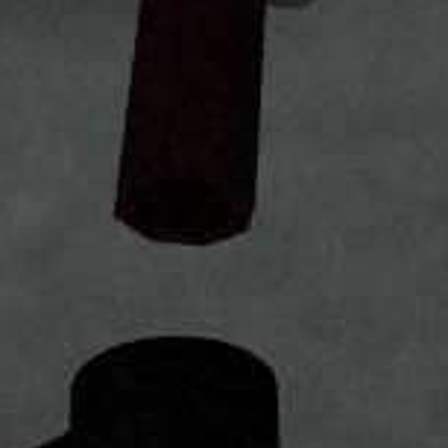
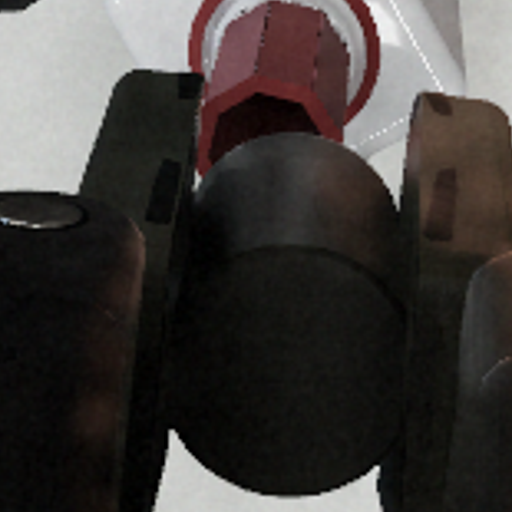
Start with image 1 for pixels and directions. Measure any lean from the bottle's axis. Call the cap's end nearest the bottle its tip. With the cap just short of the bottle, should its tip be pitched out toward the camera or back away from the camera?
Out toward the camera

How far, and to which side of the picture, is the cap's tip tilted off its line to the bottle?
4.0° to the left

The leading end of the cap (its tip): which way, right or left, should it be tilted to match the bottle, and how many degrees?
Right, 4.0°

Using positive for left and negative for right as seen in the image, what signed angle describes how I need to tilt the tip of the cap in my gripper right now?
-4.0°

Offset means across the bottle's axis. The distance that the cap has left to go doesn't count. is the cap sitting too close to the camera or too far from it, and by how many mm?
too far from the camera, 4.0 mm
